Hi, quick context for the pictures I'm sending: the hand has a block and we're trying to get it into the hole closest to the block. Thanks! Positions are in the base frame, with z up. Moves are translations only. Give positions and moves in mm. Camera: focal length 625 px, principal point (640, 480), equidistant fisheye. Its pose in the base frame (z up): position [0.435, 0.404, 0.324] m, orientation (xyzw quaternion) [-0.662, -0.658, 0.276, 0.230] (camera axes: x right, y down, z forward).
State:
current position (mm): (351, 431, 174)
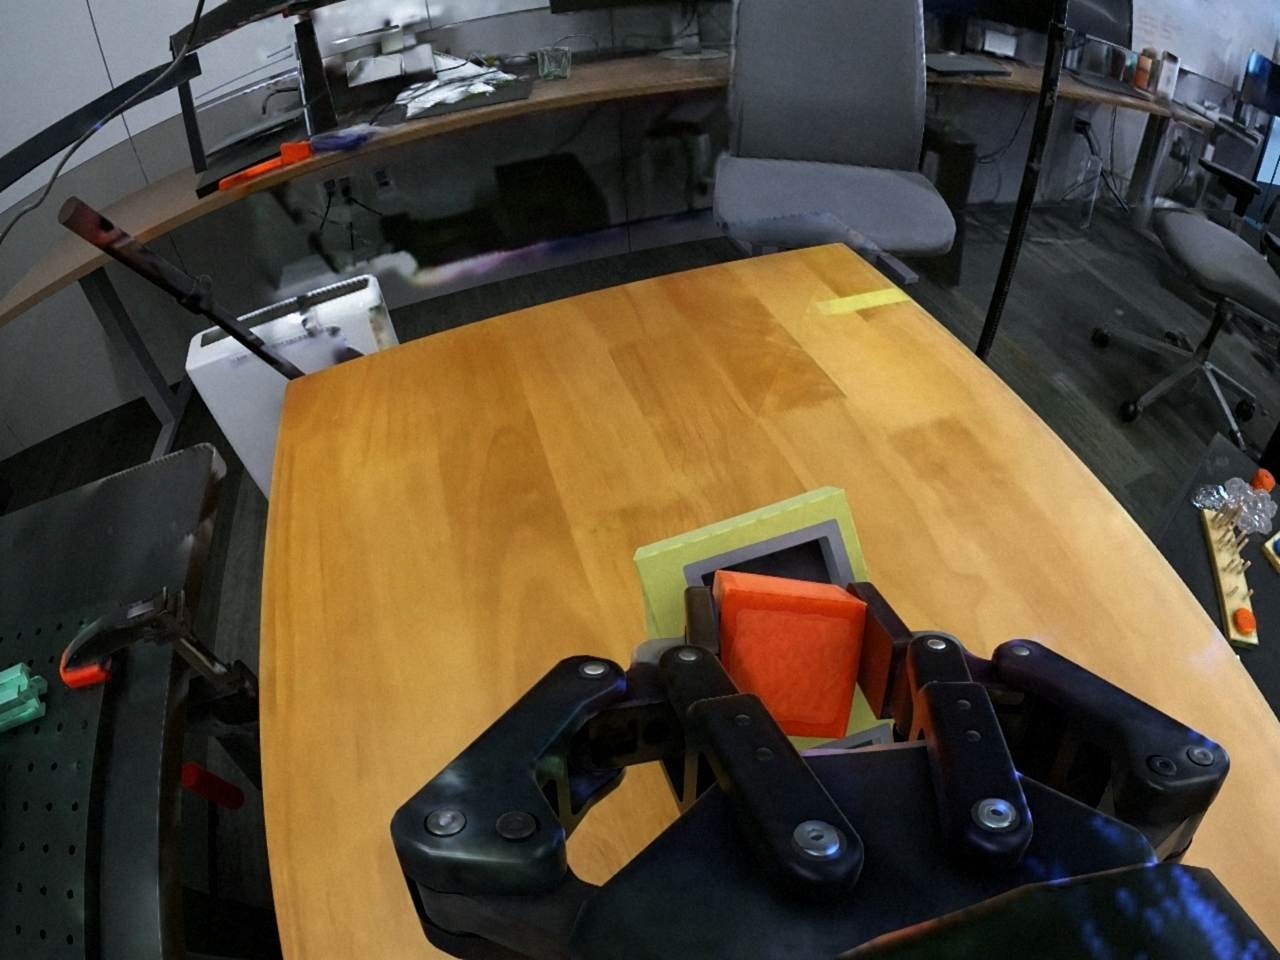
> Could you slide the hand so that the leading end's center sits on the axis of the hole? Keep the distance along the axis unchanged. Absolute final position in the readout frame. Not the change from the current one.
(348, 437, 176)
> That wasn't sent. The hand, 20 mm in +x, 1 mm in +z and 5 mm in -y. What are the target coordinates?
(371, 426, 175)
